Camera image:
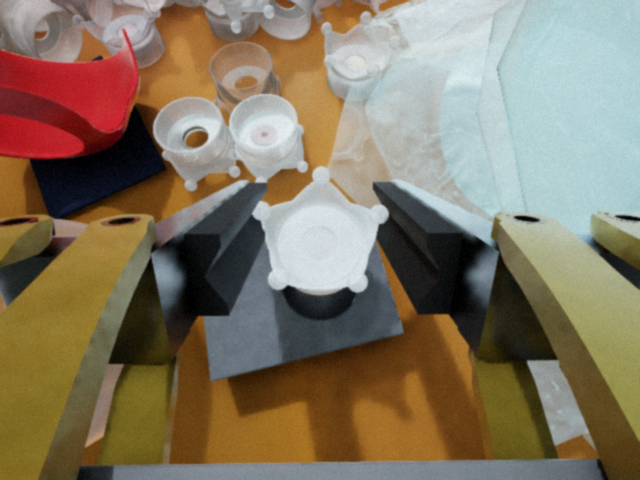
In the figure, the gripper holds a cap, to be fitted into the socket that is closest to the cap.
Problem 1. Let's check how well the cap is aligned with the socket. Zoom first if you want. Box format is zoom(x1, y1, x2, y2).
zoom(220, 180, 410, 370)
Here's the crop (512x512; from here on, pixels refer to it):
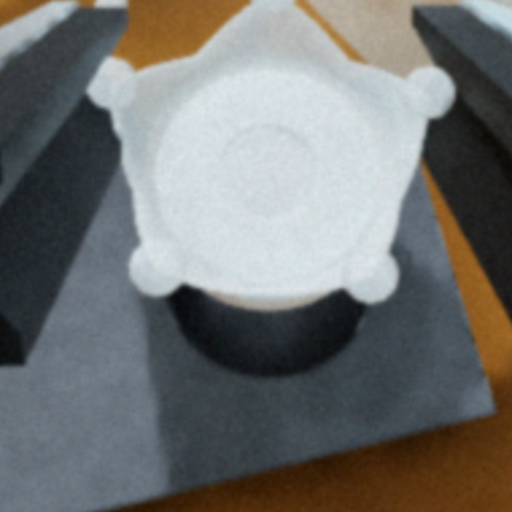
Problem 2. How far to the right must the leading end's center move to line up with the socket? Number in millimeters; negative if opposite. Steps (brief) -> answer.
Leading end at (268, 198), socket at (269, 266)
Gap along the axis ≈ 13.3 mm
Pushed straight in, it lands at (268, 218)
Its miss has a component of 0.8 px to the left
Scale that way ≈ 5.39 px/mm
Offset = 0.8 / 5.39 = 0.1 mm
=> 0.1
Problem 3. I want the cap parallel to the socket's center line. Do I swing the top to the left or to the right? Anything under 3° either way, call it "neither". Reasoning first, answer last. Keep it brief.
Leading end at (268, 198)
30 mm back along its center line: (268, 131)
If it were straight, that would be at (268, 137)
The difference has a component of 0.2 px to the right
At about 7.26 px/mm, that's 0.2 / 7.26 = 0.0 mm
Its top leans asin(0.0 / 30) = 0° that way
=> neither
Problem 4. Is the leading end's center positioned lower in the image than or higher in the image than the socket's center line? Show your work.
Leading end at (268, 198), socket at (269, 266)
Gap along the axis ≈ 13.3 mm
Pushed straight in, it lands at (268, 218)
Its miss has a component of 48.2 px toward the top of the picture
Scale that way ≈ 5.28 px/mm
Offset = 48.2 / 5.28 = 9.1 mm
=> higher
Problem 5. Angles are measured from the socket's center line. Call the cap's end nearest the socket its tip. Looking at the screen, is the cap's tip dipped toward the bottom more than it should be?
Yes
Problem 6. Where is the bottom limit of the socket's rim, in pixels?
(269, 377)
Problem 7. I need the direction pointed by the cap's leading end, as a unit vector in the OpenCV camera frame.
[0.00, 0.35, 0.94]
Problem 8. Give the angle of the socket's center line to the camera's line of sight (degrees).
12°
